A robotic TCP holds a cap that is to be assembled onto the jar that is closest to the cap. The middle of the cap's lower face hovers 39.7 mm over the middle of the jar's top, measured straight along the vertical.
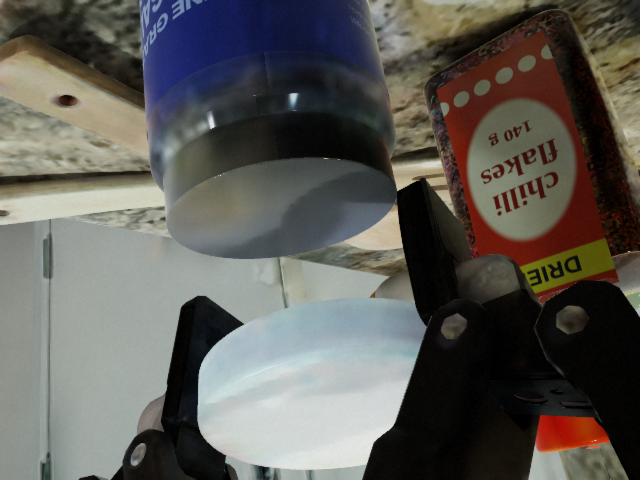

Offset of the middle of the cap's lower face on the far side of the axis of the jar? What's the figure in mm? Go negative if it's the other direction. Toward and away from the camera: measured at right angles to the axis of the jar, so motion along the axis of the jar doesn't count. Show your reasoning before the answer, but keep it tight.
Leading end at [339, 374], jar at [284, 218]
Gap along the axis ≈ 39.7 mm
Pushed straight on, it lands at [312, 223]
Its miss has a component of 9.4 px away from the camera
Scale that way ≈ 1.52 px/mm
Offset = 9.4 / 1.52 = 6.2 mm
Answer: 6.2
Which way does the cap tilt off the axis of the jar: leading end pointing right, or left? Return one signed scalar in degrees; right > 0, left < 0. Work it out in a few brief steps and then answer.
Leading end at [339, 374]
10 mm back along its center line: [343, 414]
If it were straight, that would be at [346, 417]
The difference has a component of 2.6 px left
At about 4.34 px/mm, that's 2.6 / 4.34 = 0.6 mm
Its back end leans asin(0.6 / 10) = 3° that way, so its leading end points right
Answer: 3
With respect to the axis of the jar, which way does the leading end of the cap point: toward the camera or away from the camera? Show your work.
If it were straight, the cap would be seen about 83° from end-on
It's seen about 64° from end-on
Its back end leans 83 - 64 = 19° toward the camera, so its leading end points away from the camera
Answer: away
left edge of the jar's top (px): [169, 237]
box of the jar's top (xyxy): [166, 159, 399, 259]
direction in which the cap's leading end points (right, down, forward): [-0.08, -0.77, 0.64]
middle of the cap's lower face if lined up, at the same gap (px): [309, 376]
